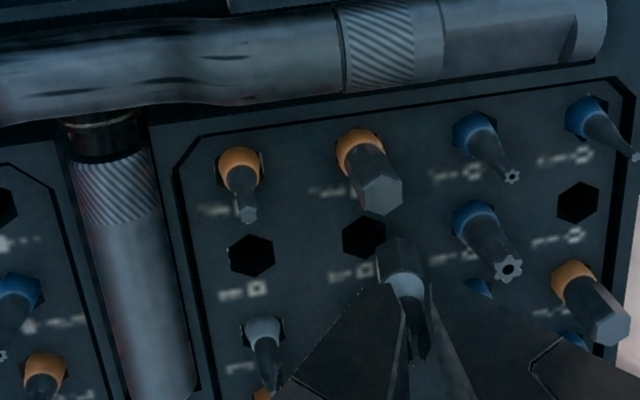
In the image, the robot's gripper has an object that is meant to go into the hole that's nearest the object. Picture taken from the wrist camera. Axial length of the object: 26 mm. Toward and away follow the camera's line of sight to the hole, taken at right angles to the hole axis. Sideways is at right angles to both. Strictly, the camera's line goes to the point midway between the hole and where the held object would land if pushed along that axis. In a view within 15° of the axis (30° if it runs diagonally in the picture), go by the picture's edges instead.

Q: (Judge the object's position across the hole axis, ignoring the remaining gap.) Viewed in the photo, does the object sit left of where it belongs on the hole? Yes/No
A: No

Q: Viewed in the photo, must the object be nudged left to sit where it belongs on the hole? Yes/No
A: Yes

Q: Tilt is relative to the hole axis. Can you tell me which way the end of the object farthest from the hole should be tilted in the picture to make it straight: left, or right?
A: Right

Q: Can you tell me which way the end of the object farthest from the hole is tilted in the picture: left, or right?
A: Left

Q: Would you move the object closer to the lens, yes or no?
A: Yes
